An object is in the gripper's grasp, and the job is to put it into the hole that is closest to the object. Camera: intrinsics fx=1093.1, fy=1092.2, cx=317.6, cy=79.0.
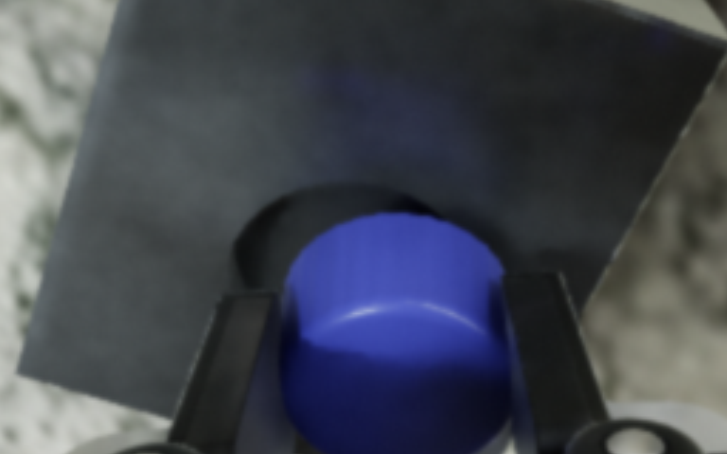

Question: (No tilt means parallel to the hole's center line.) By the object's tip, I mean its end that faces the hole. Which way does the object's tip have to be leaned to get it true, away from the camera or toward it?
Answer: Away

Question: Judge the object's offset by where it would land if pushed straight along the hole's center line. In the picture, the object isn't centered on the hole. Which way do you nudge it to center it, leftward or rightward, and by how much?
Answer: Leftward, 6.6 mm

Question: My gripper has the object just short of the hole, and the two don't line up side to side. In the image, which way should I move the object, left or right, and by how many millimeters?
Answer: Left, 6.6 mm

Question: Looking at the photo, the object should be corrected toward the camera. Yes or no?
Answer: No
